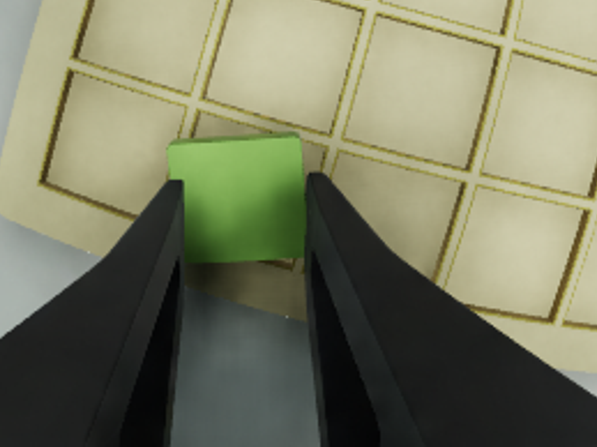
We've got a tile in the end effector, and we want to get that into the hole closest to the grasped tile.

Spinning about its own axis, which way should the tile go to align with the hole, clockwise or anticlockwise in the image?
It should go clockwise.
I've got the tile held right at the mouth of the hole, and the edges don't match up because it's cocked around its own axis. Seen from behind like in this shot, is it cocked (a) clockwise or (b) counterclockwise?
b
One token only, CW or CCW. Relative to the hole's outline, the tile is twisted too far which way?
CCW
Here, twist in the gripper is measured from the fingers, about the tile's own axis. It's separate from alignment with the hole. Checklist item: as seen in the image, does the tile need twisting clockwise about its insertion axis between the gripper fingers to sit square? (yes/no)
Yes
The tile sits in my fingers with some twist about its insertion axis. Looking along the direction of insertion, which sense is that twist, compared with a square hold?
Counterclockwise
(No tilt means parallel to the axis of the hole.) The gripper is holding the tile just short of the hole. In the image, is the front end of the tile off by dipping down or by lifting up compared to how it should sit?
up
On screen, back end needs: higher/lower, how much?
Higher, 12°
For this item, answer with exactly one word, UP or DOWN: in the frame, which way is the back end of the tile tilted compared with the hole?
DOWN
